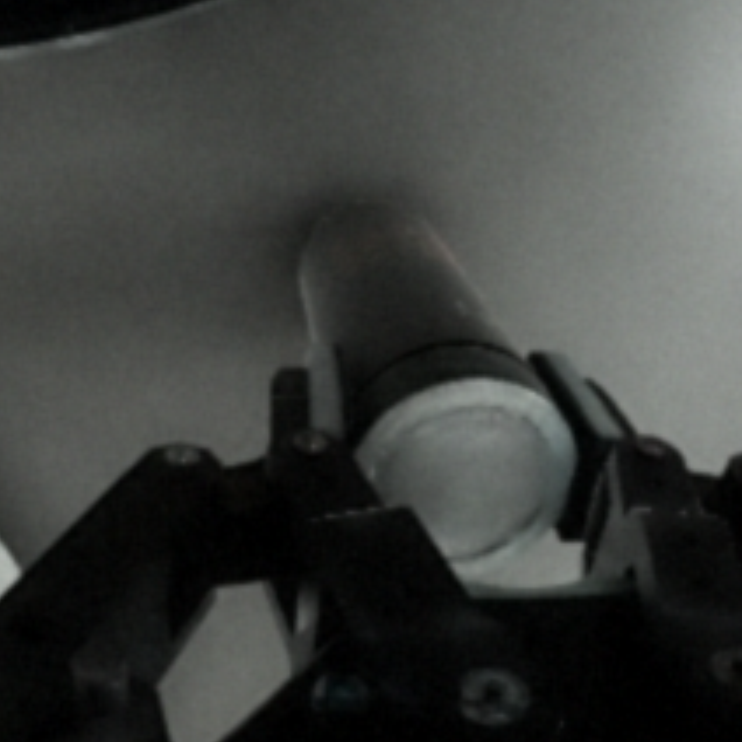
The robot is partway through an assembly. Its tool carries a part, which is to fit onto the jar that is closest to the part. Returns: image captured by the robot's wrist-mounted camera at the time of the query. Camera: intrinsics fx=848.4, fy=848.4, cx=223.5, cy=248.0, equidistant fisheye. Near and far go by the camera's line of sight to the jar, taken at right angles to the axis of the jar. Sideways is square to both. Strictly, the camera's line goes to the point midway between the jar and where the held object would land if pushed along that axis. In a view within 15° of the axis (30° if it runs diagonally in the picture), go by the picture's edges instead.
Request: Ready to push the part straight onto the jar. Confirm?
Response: Yes. It's lined up and straight, so slide it straight on.
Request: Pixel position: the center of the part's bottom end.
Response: (447, 448)
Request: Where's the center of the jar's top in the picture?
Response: (446, 439)
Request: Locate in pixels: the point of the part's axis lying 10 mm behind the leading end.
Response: (459, 479)
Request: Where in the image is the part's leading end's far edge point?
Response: (480, 526)
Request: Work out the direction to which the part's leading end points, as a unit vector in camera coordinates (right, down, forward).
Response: [0.03, -0.32, 0.95]
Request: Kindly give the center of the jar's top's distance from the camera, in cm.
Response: 15.7 cm
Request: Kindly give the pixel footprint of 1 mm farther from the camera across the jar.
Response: 4.4
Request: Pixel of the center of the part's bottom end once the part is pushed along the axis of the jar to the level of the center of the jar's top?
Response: (444, 439)
